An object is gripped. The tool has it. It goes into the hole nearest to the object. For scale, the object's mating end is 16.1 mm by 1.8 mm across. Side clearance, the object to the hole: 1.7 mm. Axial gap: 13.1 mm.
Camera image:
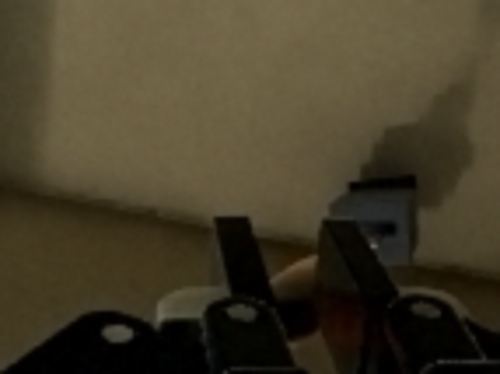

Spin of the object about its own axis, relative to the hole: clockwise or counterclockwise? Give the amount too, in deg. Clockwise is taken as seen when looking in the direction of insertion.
0.1° counterclockwise
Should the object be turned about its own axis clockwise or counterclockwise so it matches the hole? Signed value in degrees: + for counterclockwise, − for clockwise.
-0.1
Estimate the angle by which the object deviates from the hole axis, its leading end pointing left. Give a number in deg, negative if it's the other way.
-0.9
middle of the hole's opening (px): (370, 229)
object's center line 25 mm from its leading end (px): (353, 246)
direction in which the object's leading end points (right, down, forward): [0.36, -0.06, 0.93]
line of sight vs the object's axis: 11.1°
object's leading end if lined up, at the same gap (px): (366, 233)
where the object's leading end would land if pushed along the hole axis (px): (367, 231)
